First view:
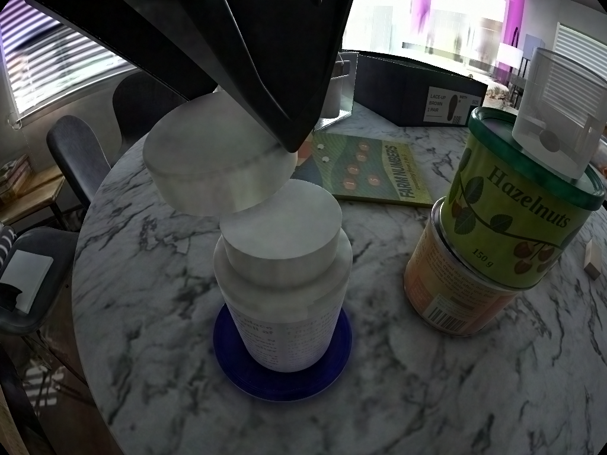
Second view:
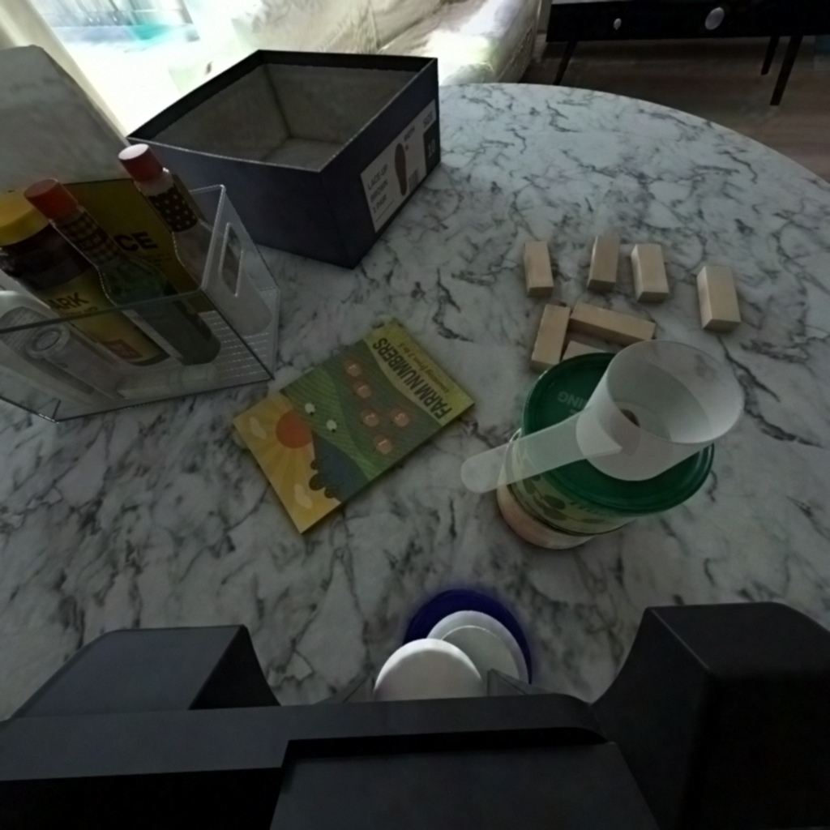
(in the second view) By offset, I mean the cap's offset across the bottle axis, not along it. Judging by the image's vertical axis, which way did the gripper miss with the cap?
Down
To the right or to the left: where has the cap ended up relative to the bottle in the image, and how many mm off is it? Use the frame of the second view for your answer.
To the left, 18 mm
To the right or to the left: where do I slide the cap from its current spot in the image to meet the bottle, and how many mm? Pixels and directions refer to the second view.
To the right, 18 mm
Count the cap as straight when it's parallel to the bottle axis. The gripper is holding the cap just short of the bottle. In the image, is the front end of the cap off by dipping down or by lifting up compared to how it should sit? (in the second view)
up
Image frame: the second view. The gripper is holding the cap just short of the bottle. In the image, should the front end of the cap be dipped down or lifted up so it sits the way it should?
down
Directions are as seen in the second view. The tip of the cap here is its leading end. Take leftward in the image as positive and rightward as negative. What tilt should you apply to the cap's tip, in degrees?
-7.1°
